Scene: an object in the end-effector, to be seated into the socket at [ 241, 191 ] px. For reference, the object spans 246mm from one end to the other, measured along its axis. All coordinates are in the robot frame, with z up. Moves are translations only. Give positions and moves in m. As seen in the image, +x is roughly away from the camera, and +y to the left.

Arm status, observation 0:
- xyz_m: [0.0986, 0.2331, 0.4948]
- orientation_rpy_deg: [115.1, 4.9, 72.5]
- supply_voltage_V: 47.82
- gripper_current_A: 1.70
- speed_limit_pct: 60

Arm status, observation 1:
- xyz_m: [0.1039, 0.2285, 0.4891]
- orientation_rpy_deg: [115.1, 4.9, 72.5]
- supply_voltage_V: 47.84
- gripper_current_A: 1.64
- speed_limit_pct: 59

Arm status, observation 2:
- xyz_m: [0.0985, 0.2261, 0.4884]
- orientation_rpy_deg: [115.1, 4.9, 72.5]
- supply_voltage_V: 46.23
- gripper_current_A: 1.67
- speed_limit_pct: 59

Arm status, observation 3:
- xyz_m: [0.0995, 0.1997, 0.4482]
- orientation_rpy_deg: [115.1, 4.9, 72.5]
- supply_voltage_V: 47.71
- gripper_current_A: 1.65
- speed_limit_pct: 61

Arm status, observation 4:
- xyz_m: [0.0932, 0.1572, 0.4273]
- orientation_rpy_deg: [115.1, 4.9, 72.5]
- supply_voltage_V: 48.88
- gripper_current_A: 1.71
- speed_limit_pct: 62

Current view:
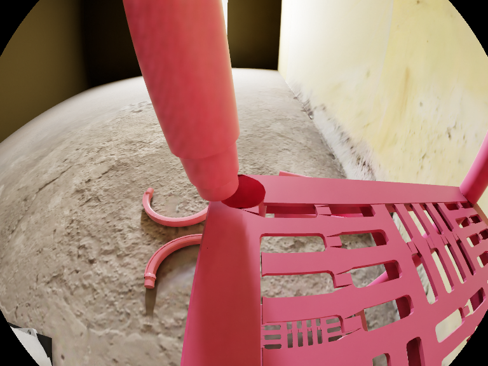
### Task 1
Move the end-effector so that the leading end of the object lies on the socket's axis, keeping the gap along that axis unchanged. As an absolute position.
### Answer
[0.0944, 0.1472, 0.4273]

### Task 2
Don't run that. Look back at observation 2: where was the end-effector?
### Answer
[0.0985, 0.2261, 0.4884]
